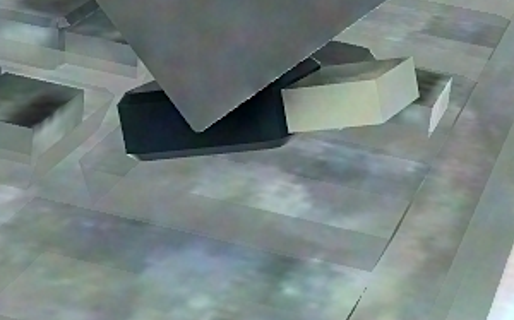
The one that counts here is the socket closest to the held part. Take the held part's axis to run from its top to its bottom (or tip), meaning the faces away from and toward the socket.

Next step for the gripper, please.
Swing the held part's top 15.8° right and 14.3° towards the camera, pivoting on its bottom. Twist it 3.9° counterclockwise, as seen from its top. Shift the held part 4.0 mm away from the camera. Then push it straight in.
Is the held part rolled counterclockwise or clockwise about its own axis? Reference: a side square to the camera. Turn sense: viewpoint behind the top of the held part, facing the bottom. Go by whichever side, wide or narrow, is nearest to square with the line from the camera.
Clockwise
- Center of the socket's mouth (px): [261, 163]
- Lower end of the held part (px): [274, 136]
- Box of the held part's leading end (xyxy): [129, 110, 420, 163]
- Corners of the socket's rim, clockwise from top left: [72, 165], [151, 98], [434, 161], [391, 239]
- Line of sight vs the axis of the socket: 63.5°
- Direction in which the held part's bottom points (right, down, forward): [0.16, 0.98, 0.12]
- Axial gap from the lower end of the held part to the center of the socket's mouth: 5.3 mm
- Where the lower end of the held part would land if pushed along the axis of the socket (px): [269, 180]
